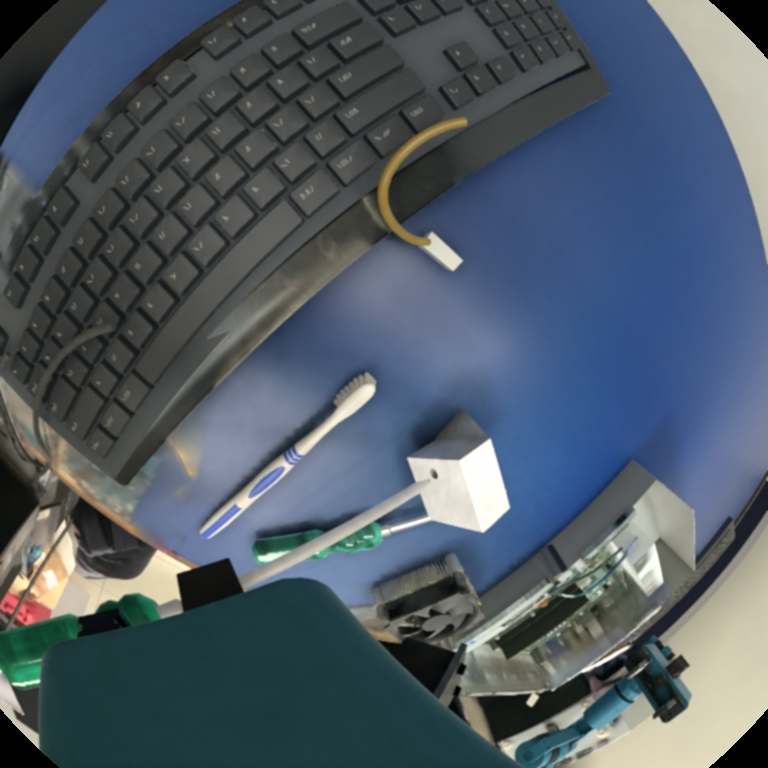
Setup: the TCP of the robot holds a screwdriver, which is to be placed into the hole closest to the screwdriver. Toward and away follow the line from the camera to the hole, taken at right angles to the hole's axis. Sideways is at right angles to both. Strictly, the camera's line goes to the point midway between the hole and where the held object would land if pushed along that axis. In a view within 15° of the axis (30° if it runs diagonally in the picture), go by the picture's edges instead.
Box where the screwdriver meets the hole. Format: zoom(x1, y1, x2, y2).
zoom(380, 450, 480, 550)
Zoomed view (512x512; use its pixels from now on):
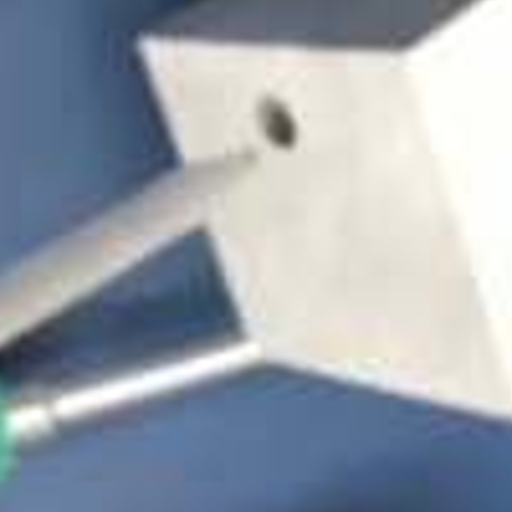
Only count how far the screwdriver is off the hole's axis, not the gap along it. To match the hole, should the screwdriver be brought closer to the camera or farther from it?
Farther
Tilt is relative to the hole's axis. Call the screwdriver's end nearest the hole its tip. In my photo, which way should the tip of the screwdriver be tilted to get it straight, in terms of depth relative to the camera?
Toward the camera
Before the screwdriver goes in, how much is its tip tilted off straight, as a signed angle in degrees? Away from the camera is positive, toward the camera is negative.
+6.7°
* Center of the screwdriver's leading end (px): (256,153)
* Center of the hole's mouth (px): (275,121)
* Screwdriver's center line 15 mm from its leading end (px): (162,212)
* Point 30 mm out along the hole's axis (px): (77,249)
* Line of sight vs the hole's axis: 56.6°
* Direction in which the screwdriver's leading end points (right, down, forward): [0.74, -0.24, 0.63]
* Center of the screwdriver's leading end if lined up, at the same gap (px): (227,153)
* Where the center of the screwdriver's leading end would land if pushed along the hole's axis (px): (304,121)
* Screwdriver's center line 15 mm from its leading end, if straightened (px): (156,219)
